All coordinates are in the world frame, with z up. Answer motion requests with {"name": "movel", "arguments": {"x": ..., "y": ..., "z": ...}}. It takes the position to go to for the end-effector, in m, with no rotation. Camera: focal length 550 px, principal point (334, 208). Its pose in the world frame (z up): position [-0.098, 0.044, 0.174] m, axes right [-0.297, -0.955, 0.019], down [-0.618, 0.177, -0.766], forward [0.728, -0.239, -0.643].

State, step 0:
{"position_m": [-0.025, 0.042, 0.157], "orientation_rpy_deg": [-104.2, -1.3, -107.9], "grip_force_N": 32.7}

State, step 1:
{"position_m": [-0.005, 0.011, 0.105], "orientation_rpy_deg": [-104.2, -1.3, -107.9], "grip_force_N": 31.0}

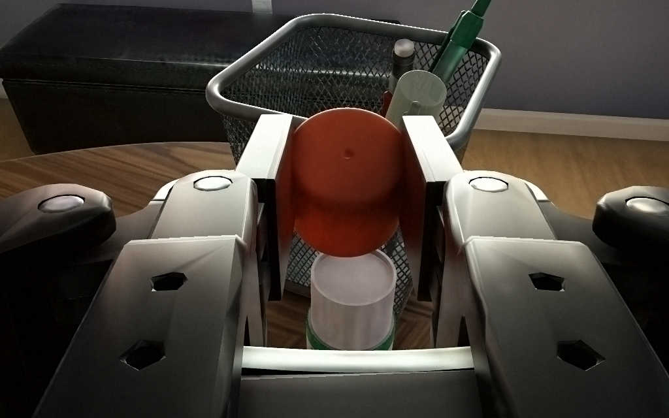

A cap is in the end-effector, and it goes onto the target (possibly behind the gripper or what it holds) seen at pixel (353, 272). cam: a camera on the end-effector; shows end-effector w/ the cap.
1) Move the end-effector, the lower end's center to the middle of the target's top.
{"name": "movel", "arguments": {"x": -0.003, "y": 0.007, "z": 0.079}}
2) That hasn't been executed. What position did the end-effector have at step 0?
[-0.025, 0.042, 0.157]
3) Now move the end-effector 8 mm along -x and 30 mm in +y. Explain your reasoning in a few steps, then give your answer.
Now at [-0.005, 0.011, 0.105]
Move by [-0.008, 0.030, 0.000]
x: -0.005 - 0.008 = -0.013
y: 0.011 + 0.030 = 0.041
z: 0.105 + 0.000 = 0.105
Answer: {"name": "movel", "arguments": {"x": -0.013, "y": 0.041, "z": 0.105}}
